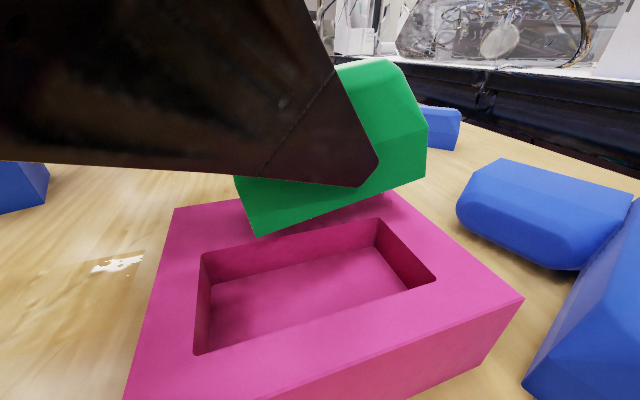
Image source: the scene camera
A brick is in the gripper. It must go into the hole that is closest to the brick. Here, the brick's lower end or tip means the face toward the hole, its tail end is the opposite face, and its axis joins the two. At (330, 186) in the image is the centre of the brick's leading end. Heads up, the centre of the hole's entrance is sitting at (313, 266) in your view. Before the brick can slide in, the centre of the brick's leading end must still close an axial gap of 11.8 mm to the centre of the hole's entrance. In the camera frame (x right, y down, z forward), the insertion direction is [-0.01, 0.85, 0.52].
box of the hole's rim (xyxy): [191, 216, 438, 358]
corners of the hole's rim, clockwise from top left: (200, 253), (378, 216), (438, 280), (191, 358)
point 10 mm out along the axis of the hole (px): (313, 241)
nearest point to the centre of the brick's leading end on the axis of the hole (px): (313, 236)
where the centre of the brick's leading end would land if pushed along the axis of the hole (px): (329, 211)

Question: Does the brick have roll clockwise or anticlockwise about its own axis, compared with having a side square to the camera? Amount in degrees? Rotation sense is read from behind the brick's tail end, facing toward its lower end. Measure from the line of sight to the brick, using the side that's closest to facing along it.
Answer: 18° anticlockwise

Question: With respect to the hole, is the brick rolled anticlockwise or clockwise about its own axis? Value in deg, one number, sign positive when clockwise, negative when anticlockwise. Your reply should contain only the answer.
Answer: -1

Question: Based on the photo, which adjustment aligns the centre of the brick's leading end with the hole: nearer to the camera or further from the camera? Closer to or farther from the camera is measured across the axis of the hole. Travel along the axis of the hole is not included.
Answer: nearer

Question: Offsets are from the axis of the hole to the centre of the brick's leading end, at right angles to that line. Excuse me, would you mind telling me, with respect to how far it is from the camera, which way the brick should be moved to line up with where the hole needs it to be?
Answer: Nearer the camera

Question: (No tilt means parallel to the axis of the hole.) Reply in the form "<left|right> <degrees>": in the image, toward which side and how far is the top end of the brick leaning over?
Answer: left 10

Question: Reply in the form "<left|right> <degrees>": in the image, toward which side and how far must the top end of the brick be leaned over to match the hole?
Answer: right 10

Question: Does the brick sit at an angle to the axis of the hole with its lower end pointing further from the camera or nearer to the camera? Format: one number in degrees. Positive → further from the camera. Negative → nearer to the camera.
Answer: 1
